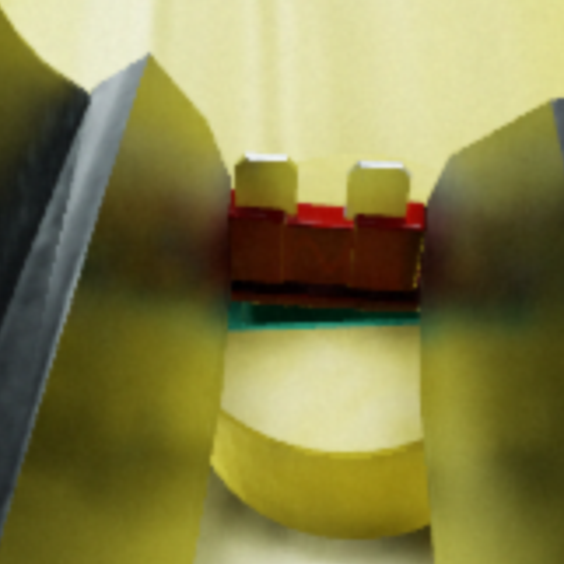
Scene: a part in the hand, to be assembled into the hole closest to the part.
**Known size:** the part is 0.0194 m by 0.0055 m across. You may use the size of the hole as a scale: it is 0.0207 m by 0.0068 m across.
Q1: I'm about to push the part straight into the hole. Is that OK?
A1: Not yet. Swing the part's tail end 5° left and 4° to the far side, pivoting on its bottom. Turn it 4° counterclockwise, as seen from its tail end. Shift the part 0.0032 m right. Then slide it straight in.
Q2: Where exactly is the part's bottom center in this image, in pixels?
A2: (316, 283)
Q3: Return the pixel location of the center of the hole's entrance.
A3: (351, 291)
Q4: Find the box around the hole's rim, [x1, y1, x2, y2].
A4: [240, 256, 464, 325]
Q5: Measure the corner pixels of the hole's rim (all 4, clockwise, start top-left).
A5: (242, 265), (458, 256), (464, 316), (240, 325)
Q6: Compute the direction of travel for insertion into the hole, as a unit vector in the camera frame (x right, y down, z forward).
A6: [0.05, 0.70, 0.71]
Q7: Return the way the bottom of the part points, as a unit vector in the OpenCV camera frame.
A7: [-0.04, 0.65, 0.76]
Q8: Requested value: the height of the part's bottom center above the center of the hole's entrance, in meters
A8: 0.0019
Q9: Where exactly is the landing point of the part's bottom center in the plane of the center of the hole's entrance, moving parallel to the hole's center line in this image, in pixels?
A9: (317, 294)
